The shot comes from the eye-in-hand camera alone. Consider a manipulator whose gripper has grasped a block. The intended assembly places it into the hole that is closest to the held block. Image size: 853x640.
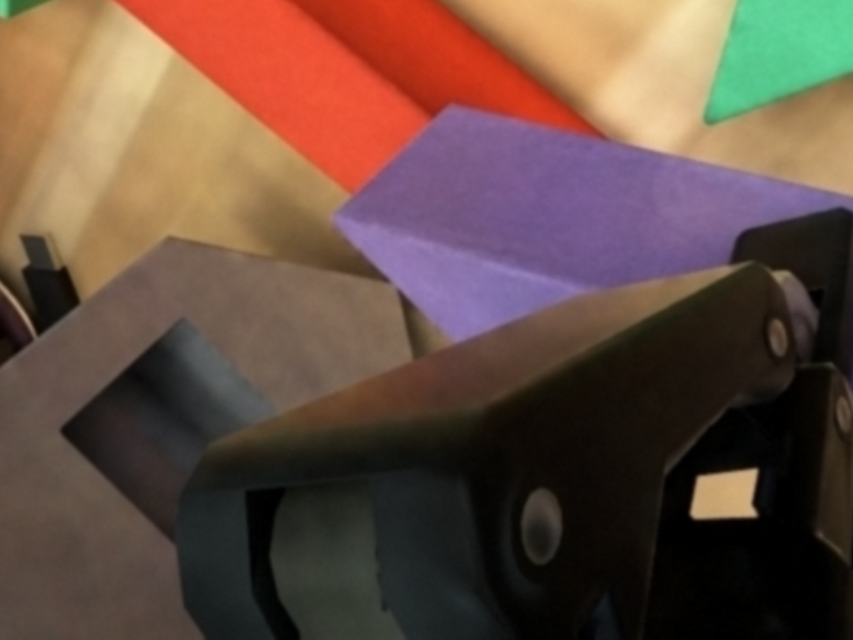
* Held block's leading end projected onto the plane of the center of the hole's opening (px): x=249, y=466
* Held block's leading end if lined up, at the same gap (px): x=511, y=302
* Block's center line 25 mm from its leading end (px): x=595, y=246
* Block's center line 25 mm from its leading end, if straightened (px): x=609, y=237

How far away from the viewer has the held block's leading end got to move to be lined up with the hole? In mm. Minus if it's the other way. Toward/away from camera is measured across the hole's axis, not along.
-5

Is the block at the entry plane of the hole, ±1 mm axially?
No

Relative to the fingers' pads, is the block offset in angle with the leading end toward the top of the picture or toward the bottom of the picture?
Down

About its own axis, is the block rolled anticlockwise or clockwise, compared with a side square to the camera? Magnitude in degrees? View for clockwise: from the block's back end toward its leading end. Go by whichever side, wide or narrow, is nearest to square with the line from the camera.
Anticlockwise, 18°
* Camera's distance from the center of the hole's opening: 28.2 cm

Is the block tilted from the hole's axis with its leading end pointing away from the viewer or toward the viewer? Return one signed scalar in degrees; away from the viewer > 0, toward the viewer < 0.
10

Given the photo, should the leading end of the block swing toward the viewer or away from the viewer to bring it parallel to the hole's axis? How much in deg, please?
Toward, 10°

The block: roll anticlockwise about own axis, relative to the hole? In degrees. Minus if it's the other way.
0

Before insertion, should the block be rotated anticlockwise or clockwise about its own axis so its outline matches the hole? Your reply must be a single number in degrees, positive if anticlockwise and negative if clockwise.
0
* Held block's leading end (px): x=524, y=291
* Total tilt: 10°
